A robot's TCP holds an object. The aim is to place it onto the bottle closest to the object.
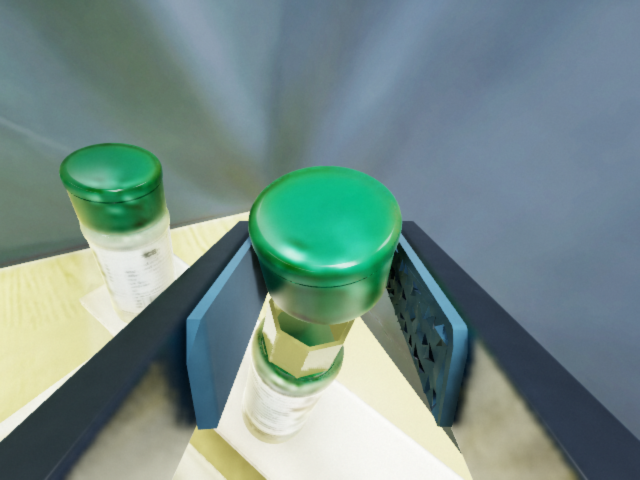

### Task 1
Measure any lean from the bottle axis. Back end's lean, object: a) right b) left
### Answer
b

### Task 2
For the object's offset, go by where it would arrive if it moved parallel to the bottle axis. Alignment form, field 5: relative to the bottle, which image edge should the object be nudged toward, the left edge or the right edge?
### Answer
Right edge

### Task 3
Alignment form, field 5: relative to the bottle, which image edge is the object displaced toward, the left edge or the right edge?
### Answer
Left edge

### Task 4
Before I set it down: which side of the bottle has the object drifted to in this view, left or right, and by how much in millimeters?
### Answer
Left, 1 millimeter

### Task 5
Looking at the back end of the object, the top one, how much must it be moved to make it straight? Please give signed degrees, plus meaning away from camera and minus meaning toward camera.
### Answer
+9°

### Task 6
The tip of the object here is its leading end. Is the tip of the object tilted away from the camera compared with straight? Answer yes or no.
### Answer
yes

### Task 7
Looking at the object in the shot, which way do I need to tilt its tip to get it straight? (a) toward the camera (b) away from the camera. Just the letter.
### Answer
a
